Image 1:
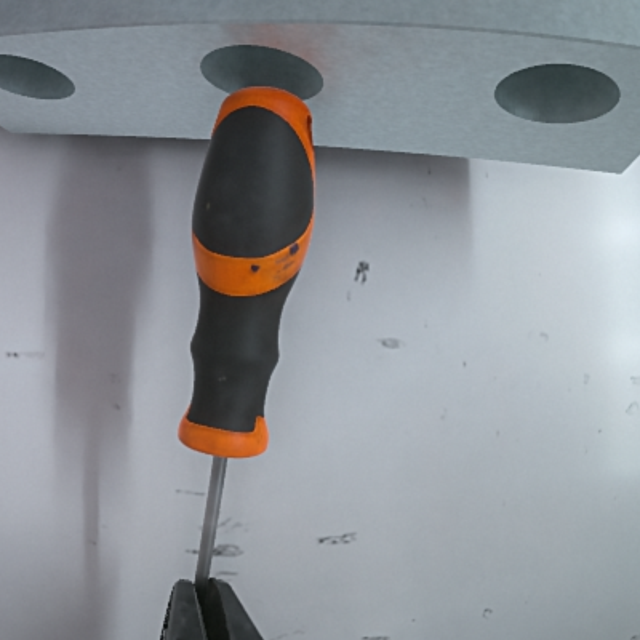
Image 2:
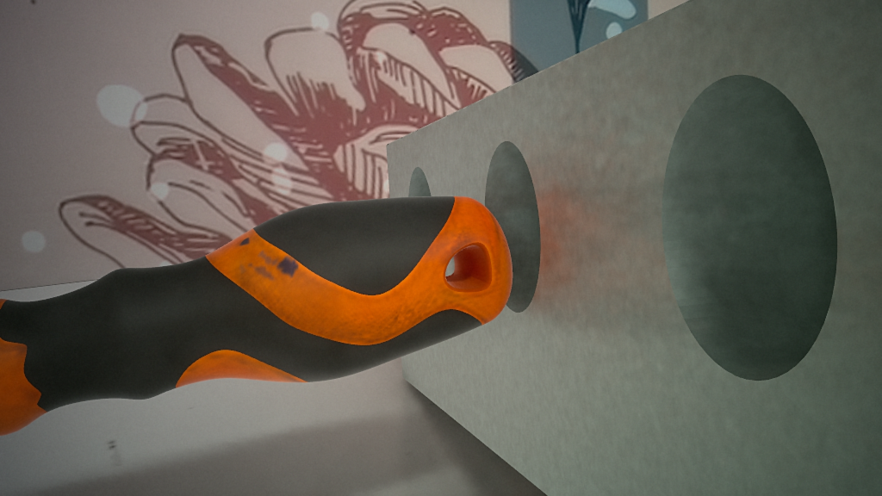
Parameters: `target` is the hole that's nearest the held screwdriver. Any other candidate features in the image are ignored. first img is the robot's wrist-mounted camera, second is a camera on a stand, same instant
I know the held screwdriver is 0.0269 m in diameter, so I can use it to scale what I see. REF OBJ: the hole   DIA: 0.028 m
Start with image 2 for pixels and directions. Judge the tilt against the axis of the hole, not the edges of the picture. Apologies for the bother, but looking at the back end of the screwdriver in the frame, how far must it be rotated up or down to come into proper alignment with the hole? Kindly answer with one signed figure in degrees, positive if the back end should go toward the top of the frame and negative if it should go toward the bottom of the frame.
+8°
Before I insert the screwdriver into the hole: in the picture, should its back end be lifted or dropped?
Lifted
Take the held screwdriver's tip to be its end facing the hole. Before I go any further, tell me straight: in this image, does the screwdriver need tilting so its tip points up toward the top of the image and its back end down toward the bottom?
No
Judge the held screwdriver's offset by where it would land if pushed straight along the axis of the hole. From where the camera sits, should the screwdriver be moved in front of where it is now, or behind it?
behind
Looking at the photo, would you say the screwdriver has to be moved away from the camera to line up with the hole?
Yes
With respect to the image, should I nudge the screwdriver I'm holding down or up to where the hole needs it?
up
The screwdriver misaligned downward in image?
Yes
